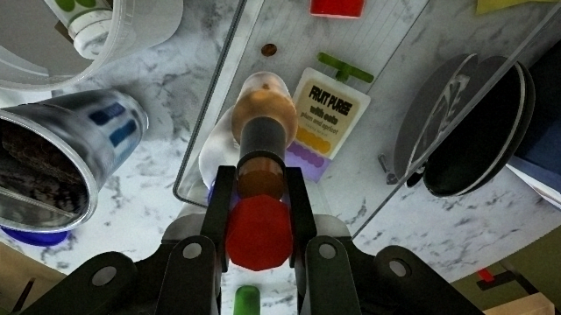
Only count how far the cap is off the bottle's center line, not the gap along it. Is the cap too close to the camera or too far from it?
Too far
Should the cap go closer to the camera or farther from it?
Closer
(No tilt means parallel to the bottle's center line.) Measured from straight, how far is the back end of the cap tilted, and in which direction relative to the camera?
4°, toward the camera
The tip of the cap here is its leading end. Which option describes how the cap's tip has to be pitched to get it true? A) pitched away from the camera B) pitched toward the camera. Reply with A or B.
B
